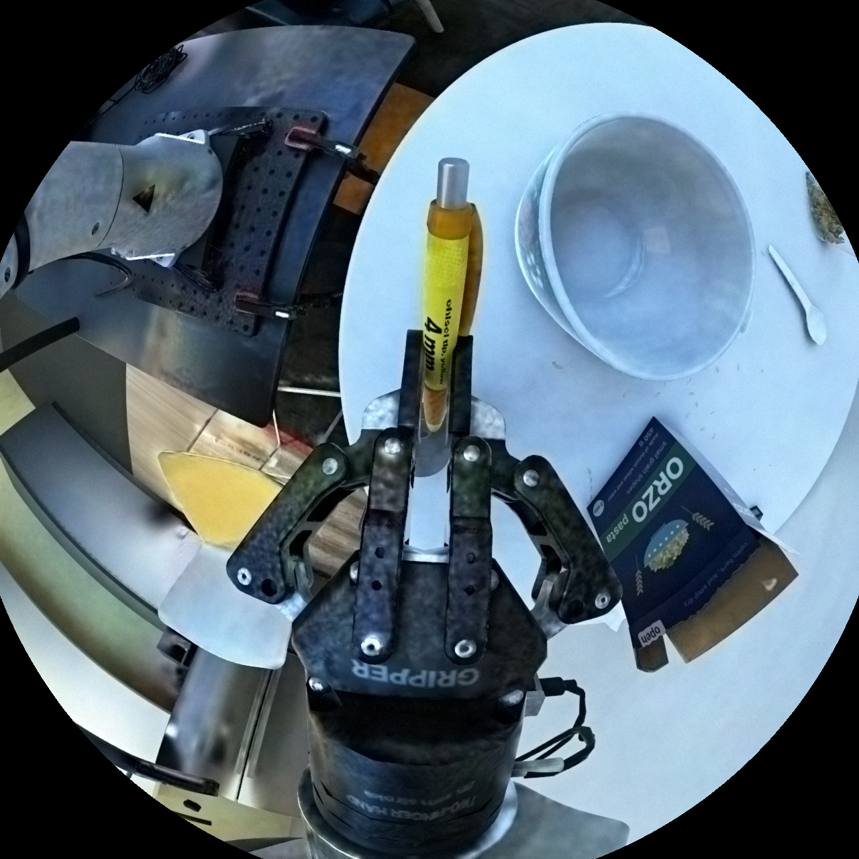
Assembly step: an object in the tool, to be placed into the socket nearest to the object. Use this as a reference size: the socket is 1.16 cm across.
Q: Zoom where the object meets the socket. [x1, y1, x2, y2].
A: [380, 350, 480, 450]
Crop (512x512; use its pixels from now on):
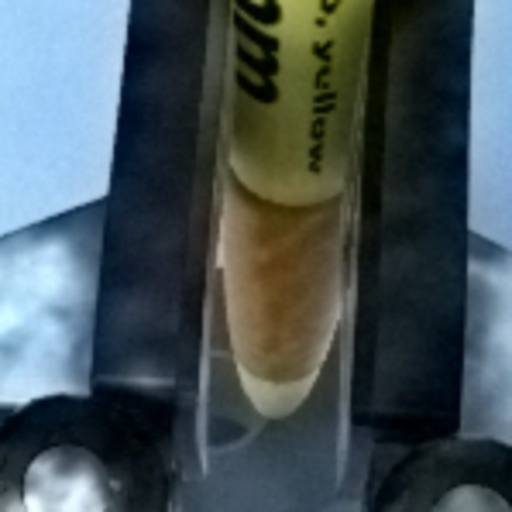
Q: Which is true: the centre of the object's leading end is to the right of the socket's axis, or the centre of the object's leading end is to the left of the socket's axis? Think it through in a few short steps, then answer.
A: Leading end at (275, 398), socket at (209, 400)
Gap along the axis ≈ 1.4 mm
Pushed straight in, it lands at (275, 404)
Its miss has a component of 65.5 px right
Scale that way ≈ 9.14 px/mm
Offset = 65.5 / 9.14 = 7.2 mm
=> Right
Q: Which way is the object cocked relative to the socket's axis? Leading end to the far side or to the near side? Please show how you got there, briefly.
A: If it were straight, the object would be seen about 32° from end-on
It's seen about 24° from end-on
Its back end leans 32 - 24 = 8° to the near side, so its leading end points to the far side
=> Far side
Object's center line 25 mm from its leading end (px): (282, 291)
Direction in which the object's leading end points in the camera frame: [-0.02, 0.40, 0.92]
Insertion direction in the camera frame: [-0.01, 0.52, 0.86]
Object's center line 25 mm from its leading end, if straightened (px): (281, 261)
